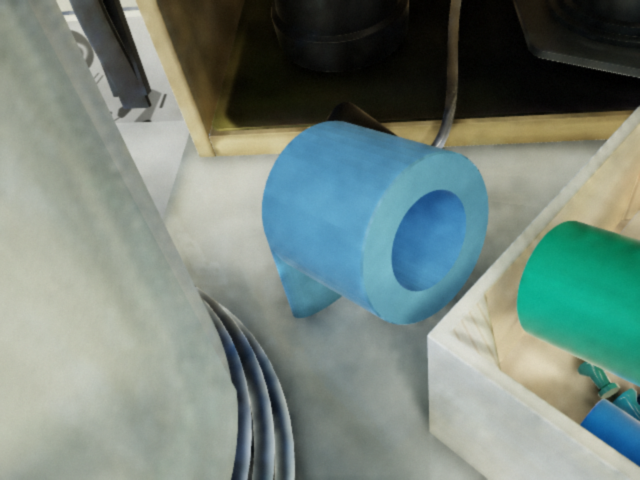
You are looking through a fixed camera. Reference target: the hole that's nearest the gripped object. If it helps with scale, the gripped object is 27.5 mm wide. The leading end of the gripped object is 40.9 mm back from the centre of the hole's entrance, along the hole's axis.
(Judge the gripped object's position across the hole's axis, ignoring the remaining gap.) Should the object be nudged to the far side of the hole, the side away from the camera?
Yes
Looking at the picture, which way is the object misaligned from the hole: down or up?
Up
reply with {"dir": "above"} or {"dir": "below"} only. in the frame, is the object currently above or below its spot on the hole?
{"dir": "above"}
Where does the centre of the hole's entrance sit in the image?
(430, 241)
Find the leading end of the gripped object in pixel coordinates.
(553, 278)
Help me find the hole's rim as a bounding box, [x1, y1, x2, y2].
[391, 189, 465, 291]
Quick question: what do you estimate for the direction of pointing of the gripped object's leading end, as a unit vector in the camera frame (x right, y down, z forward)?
[-0.61, -0.29, 0.73]
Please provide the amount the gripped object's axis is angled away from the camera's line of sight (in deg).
62°
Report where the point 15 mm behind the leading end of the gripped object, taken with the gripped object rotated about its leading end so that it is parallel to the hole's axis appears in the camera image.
(616, 303)
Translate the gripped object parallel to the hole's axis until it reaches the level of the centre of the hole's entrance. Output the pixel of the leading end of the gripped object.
(421, 225)
